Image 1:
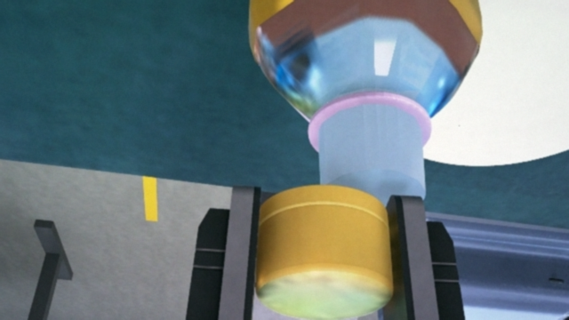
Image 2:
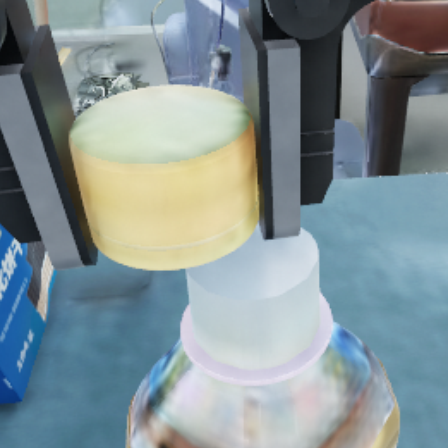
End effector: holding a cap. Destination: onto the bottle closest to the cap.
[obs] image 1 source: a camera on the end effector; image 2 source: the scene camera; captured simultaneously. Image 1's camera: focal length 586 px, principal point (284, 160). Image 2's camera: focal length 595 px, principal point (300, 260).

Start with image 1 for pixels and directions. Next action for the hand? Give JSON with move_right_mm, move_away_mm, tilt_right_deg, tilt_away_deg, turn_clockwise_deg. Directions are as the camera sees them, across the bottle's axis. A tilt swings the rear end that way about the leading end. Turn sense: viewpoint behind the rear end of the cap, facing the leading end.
{"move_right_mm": 12.9, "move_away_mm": 5.3, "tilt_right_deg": -1, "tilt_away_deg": 1, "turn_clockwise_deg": 0}
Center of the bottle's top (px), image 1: (372, 196)
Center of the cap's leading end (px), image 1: (322, 217)
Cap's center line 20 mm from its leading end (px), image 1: (323, 294)
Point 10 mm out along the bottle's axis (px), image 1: (374, 230)
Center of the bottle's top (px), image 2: (251, 253)
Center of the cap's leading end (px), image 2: (176, 218)
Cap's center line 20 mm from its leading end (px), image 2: (161, 123)
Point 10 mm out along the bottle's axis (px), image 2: (248, 213)
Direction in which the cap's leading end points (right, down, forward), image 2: [0.01, 0.78, 0.62]
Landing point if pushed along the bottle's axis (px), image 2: (183, 253)
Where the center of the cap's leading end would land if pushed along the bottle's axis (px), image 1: (322, 186)
